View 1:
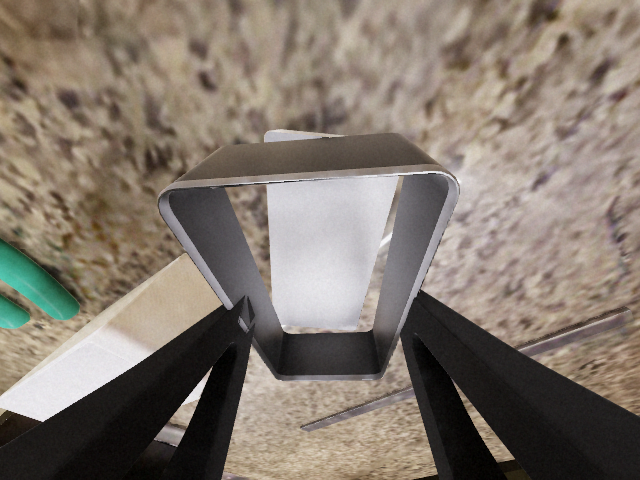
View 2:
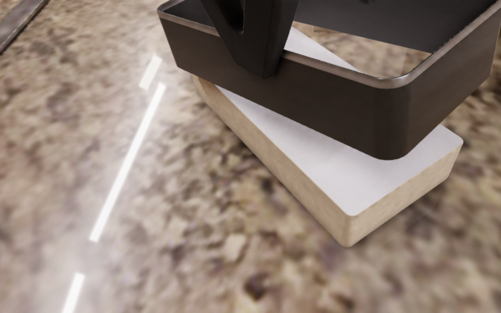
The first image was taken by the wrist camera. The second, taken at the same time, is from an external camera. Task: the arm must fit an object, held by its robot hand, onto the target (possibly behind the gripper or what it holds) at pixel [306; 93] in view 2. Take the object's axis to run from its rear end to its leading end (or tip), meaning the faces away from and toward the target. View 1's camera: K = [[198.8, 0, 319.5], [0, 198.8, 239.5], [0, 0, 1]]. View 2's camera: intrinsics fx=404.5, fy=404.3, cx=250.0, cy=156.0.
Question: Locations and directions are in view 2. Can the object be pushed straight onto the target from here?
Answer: No. Swing the object's rear end 8° right and 6° to the near side, pivoting on its leading end. Twist it 9° clockwise, as seen from its rear end. Then push it straight on.
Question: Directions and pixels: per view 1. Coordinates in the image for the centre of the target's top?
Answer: (322, 258)
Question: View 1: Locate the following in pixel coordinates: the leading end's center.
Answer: (321, 275)
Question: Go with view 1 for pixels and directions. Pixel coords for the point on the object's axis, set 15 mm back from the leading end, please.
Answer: (321, 308)
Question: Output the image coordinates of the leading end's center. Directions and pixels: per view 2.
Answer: (307, 66)
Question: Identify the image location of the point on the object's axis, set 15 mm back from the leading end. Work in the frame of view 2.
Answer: (302, 26)
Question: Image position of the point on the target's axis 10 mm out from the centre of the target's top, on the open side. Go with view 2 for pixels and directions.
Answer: (307, 71)
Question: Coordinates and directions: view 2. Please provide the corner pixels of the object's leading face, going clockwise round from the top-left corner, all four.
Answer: (171, 64), (262, 13), (498, 68), (393, 167)
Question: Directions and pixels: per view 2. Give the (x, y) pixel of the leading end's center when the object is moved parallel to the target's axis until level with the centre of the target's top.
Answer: (307, 93)
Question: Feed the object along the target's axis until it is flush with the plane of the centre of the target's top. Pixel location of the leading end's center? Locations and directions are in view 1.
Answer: (322, 258)
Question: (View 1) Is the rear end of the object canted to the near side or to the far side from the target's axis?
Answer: far side
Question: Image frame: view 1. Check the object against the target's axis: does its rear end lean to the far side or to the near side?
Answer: far side
